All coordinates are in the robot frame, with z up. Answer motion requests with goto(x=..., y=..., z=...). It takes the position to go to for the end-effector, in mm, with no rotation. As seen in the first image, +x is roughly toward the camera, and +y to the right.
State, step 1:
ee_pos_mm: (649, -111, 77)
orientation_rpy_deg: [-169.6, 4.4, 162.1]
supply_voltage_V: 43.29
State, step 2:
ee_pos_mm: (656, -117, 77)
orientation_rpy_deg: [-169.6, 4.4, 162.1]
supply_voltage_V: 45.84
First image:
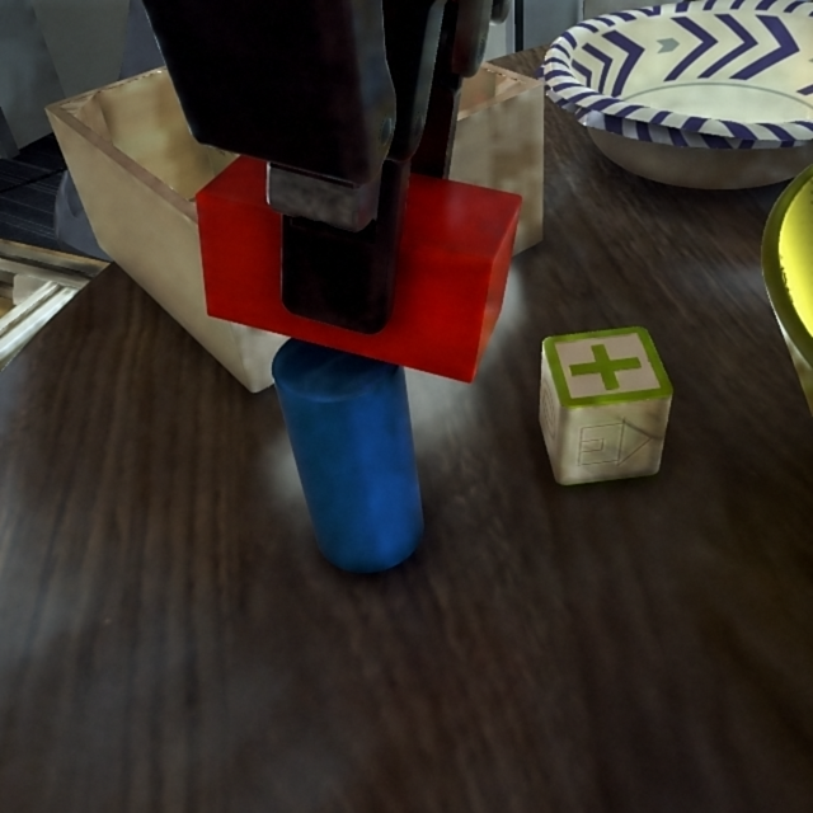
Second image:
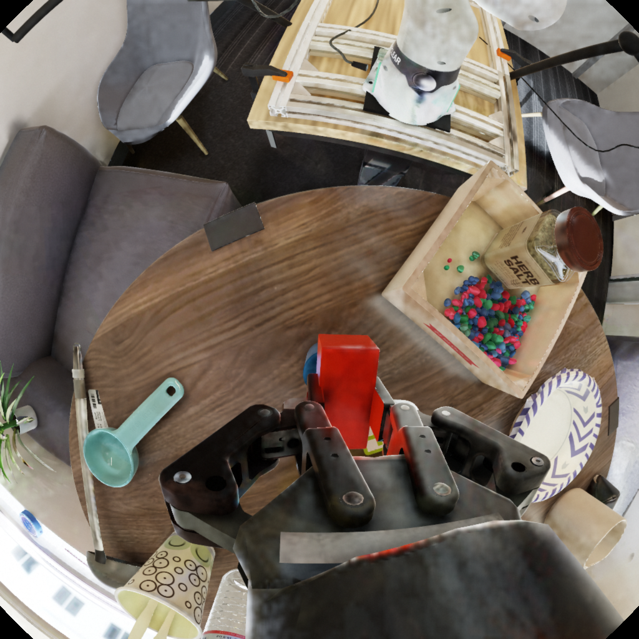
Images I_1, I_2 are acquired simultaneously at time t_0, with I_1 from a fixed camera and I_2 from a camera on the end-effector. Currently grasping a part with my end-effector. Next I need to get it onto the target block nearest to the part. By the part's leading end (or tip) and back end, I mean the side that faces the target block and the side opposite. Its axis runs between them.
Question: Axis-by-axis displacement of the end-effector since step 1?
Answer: (7, -6, 0)
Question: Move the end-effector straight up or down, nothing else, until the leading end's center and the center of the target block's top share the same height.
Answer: goto(x=656, y=-117, z=70)
